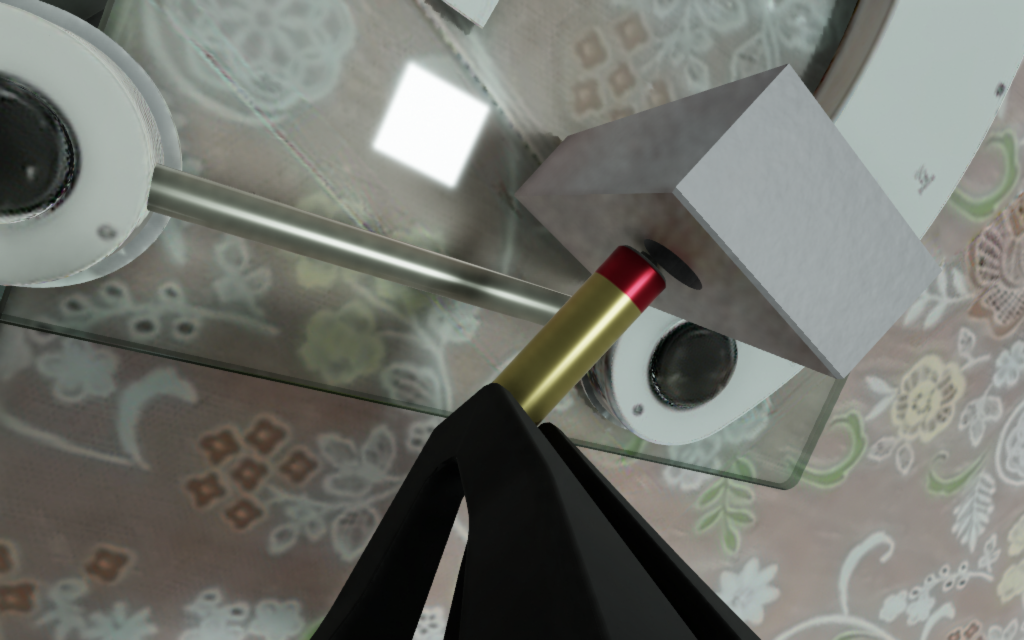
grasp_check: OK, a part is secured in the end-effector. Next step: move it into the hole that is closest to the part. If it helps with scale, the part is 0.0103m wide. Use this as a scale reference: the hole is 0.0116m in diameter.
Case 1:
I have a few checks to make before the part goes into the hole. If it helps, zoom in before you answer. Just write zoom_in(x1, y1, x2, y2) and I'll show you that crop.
zoom_in(430, 170, 730, 470)
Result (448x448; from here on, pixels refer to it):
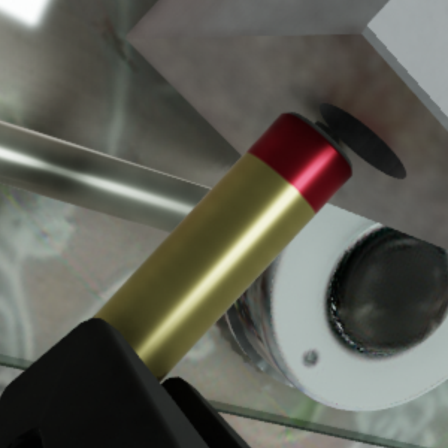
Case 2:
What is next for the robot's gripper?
Move the part 3.3 mm to the right and 4.5 mm nearer to the camera. Then push it straight in.
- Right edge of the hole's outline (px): (404, 178)
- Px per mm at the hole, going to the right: 9.7
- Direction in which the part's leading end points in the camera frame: [0.68, -0.73, -0.01]
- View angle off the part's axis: 78°
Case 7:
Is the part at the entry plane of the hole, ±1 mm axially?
Yes
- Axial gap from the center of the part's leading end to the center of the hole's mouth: 0.5 mm
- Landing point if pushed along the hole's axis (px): (331, 128)
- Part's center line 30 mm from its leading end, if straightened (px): (143, 333)
